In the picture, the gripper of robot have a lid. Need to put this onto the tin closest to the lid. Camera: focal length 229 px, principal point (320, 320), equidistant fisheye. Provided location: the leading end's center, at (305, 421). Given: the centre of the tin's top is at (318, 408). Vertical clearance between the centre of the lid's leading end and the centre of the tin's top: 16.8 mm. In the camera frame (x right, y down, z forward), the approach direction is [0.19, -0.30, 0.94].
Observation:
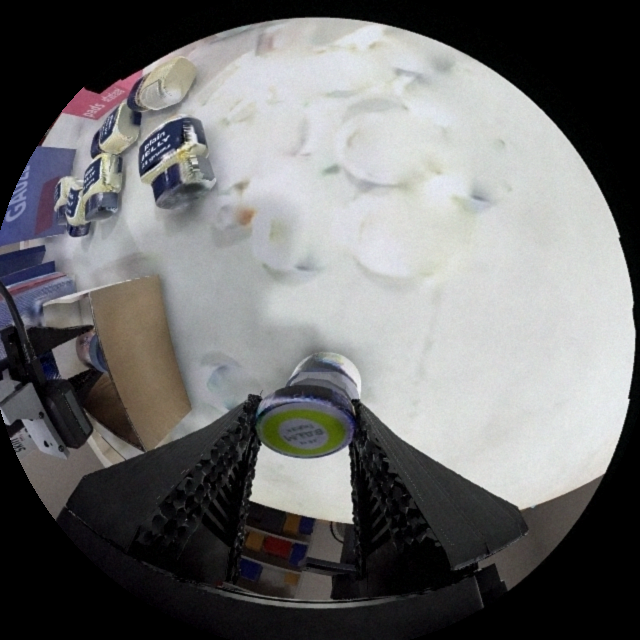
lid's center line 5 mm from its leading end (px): (304, 430)
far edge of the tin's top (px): (309, 431)
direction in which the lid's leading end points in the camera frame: [0.00, -0.42, 0.91]
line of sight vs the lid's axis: 50 degrees
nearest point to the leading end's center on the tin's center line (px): (310, 432)
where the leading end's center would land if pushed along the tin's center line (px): (313, 397)
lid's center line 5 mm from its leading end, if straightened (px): (302, 429)
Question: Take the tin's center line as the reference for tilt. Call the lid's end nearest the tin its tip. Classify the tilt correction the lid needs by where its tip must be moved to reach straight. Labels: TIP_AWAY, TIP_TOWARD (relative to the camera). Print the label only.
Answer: TIP_AWAY
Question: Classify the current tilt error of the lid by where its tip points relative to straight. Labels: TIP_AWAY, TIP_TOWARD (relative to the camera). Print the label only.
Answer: TIP_TOWARD
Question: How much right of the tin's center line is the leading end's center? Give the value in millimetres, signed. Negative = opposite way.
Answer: -3.5
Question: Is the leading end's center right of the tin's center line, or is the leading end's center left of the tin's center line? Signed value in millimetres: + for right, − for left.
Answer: -3.5
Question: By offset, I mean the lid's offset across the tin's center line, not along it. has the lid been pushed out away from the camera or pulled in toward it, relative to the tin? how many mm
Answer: pulled in toward the camera, 5.8 mm
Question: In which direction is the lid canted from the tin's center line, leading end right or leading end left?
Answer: left
